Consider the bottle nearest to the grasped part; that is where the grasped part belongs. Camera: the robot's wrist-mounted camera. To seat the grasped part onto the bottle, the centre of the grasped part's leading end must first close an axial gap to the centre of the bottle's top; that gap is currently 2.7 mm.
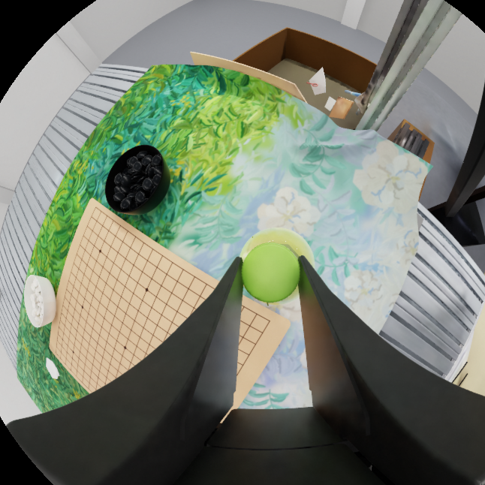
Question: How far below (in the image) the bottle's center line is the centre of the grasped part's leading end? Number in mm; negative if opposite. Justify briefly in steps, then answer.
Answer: Leading end at (270,271), bottle at (279,264)
Gap along the axis ≈ 2.7 mm
Pushed straight on, it lands at (270,271)
Its miss has a component of 6.3 px down in the image
Scale that way ≈ 1.69 px/mm
Offset = 6.3 / 1.69 = 3.7 mm
Answer: 3.7
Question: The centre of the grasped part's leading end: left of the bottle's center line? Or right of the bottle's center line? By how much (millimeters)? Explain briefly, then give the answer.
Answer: Leading end at (270,271), bottle at (279,264)
Gap along the axis ≈ 2.7 mm
Pushed straight on, it lands at (270,271)
Its miss has a component of 8.4 px left
Scale that way ≈ 1.69 px/mm
Offset = 8.4 / 1.69 = 5.0 mm
Answer: left, 5.0 mm
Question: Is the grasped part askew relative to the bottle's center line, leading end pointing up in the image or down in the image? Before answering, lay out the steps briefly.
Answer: Leading end at (270,271)
10 mm back along its center line: (270,272)
If it were straight, that would be at (270,271)
The difference has a component of 1.4 px down in the image
At about 1.87 px/mm, that's 1.4 / 1.87 = 0.7 mm
Its tail end leans asin(0.7 / 10) = 4° that way, so its leading end points up in the image
Answer: up
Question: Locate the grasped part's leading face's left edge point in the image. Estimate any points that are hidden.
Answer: (242,271)
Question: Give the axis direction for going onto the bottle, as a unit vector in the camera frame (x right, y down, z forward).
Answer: [0.00, 0.05, 1.00]
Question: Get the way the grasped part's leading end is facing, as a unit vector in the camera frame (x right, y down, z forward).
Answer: [-0.01, -0.02, 1.00]
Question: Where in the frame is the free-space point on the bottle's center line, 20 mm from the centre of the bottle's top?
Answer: (280,263)
